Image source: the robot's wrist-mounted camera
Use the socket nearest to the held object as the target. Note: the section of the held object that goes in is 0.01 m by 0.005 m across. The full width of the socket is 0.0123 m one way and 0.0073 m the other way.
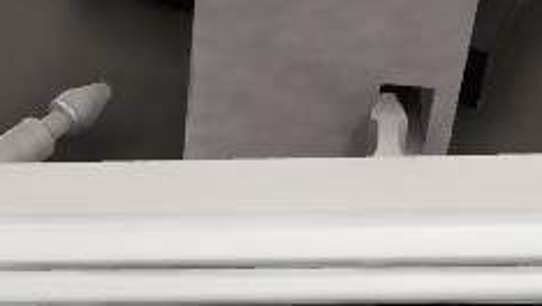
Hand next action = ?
Twist the held object 4 degrees clockwise, as seen from its rear end. Move the held object 2.1 mm to the right and 2.2 mm further from the camera. Then slide it straight in.
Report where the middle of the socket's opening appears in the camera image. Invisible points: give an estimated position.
[402, 118]
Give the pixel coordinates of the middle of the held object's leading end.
[386, 110]
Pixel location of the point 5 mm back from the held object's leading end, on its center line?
[386, 136]
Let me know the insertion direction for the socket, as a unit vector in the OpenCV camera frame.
[0.01, -0.66, 0.75]
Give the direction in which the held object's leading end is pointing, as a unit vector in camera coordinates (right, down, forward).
[0.02, -0.65, 0.76]
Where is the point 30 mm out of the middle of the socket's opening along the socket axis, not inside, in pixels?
[407, 287]
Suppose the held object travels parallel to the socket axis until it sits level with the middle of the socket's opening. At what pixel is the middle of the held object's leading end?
[386, 107]
